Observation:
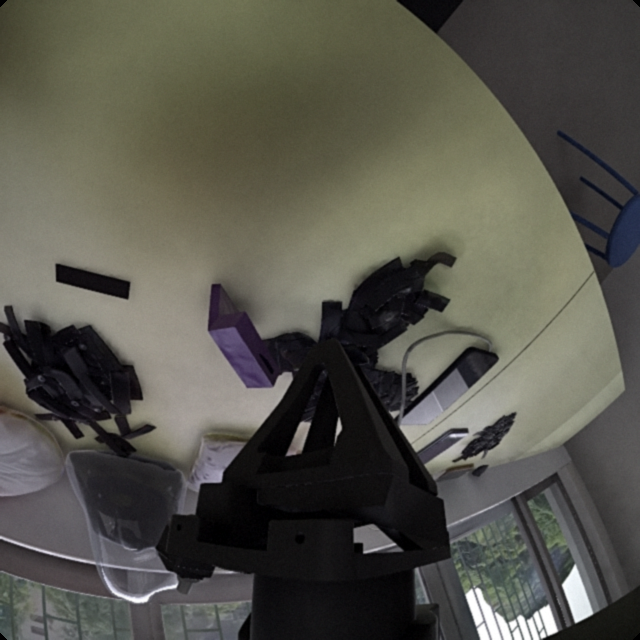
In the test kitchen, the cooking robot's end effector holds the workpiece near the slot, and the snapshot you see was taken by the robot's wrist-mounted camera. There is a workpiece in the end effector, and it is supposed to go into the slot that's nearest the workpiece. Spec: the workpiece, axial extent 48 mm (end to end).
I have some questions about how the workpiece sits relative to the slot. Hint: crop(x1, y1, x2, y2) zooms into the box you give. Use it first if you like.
crop(220, 230, 420, 430)
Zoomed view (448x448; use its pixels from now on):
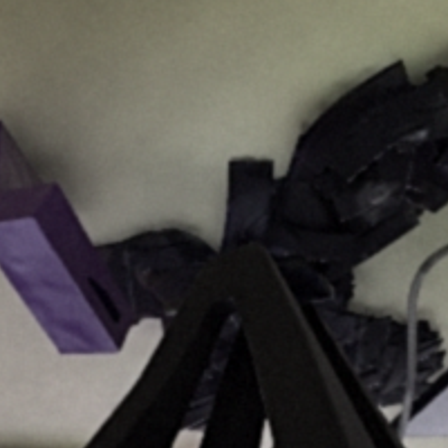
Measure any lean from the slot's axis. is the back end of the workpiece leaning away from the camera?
no
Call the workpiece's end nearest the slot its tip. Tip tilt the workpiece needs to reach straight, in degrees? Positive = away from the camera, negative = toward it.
-10.2°
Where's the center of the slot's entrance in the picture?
(104, 297)
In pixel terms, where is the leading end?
(150, 293)
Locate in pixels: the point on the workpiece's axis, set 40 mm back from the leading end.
(290, 282)
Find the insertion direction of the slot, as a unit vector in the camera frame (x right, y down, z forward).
[-0.91, 0.13, 0.39]
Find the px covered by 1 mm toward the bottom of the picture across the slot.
3.8
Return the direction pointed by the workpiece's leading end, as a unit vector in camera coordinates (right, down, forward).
[-0.83, 0.14, 0.55]
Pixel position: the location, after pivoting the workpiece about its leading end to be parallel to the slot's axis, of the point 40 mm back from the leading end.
(302, 280)
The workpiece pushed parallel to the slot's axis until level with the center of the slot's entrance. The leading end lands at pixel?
(105, 297)
